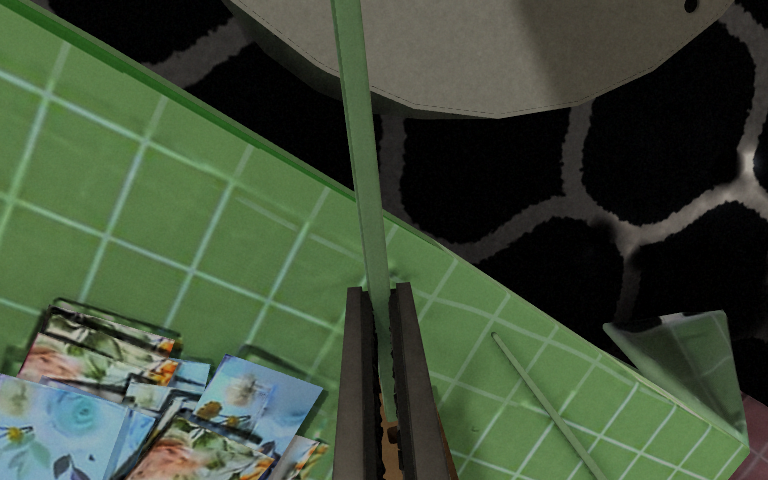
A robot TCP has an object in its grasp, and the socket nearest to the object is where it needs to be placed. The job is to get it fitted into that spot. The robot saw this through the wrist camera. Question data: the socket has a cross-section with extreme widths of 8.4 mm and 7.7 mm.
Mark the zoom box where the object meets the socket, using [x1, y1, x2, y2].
[350, 360, 450, 460]
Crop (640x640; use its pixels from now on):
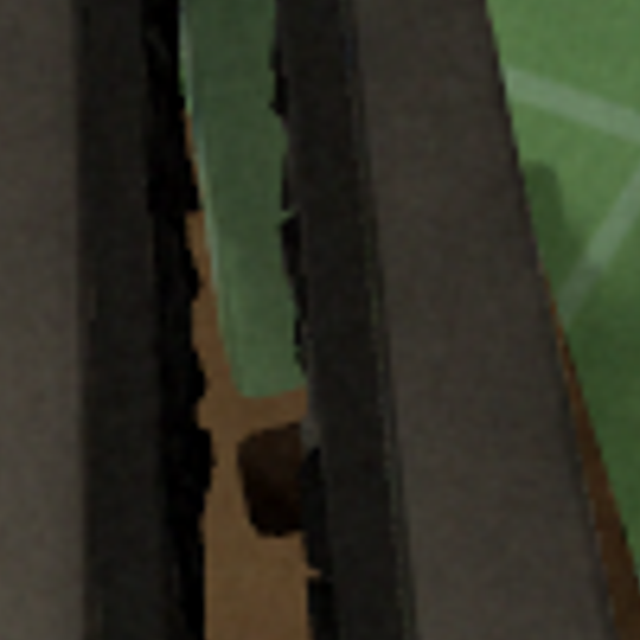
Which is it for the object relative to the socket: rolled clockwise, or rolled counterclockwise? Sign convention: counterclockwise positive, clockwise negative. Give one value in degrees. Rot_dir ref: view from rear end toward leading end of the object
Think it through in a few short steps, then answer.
Across its leading end, its midline runs from (228, 366) to (328, 337)
Matched to the socket, that would run from (227, 364) to (328, 339)
So it's rolled about 2° counterclockwise
Answer: 2
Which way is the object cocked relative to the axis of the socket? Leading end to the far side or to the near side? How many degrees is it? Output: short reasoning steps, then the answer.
Leading end at (278, 352)
30 mm back along its center line: (252, 130)
If it were straight, that would be at (260, 147)
The difference has a component of 17.8 px to the far side
At about 16.95 px/mm, that's 17.8 / 16.95 = 1.1 mm
Its rear end leans asin(1.1 / 30) = 2° that way, so its leading end points to the near side
Answer: 2 degrees to the near side
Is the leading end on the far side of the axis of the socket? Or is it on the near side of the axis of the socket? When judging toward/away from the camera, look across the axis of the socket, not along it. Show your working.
Leading end at (278, 352), socket at (297, 476)
Gap along the axis ≈ 31.2 mm
Pushed straight in, it lands at (293, 516)
Its miss has a component of 39.6 px to the near side
Scale that way ≈ 14.34 px/mm
Offset = 39.6 / 14.34 = 2.8 mm
Answer: near side
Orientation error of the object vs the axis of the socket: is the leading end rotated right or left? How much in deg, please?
1 degree right
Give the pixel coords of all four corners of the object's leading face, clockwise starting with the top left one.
(216, 322), (315, 294), (341, 382), (240, 411)
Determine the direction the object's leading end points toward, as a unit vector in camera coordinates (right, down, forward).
[0.06, 0.71, 0.70]
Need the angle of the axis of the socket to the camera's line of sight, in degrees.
19
